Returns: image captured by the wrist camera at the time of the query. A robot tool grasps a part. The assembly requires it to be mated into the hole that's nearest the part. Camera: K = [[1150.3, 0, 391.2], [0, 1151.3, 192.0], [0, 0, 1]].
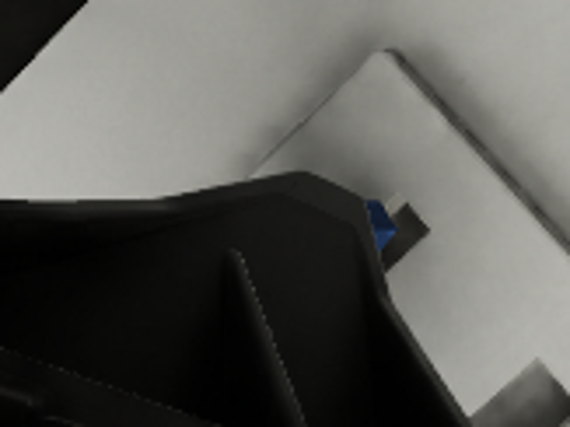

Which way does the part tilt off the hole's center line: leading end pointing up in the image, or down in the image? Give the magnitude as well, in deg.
Down, 4°
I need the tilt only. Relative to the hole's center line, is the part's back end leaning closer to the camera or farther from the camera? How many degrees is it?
Farther, 28°
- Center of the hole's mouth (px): (371, 251)
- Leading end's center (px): (360, 250)
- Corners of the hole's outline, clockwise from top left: (314, 272), (398, 192), (431, 230), (345, 309)
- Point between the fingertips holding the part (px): (289, 234)
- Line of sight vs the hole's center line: 18°
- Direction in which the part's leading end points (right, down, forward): [0.70, 0.02, 0.71]
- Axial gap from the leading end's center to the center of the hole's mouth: 5 mm
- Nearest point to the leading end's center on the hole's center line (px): (362, 252)
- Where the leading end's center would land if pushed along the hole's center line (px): (369, 249)
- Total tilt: 28°
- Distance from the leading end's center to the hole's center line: 1 mm
